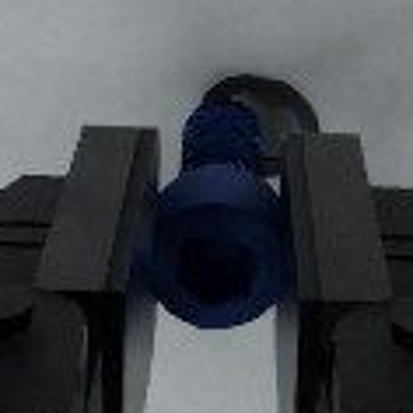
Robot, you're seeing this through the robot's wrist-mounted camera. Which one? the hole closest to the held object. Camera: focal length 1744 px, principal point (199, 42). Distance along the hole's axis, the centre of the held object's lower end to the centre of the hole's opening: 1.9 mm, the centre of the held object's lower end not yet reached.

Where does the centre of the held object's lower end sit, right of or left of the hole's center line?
left
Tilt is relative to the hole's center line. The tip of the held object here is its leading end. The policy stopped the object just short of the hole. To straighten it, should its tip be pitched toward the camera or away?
Its tip should be pitched toward the camera.
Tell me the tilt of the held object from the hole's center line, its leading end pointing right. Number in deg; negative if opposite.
-8
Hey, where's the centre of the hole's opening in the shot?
(259, 127)
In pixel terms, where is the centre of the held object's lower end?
(222, 132)
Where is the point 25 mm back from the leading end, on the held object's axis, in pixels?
(216, 249)
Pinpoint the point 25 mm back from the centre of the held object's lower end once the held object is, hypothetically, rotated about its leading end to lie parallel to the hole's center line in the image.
(164, 287)
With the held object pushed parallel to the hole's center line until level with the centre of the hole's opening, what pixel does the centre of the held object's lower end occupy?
(226, 122)
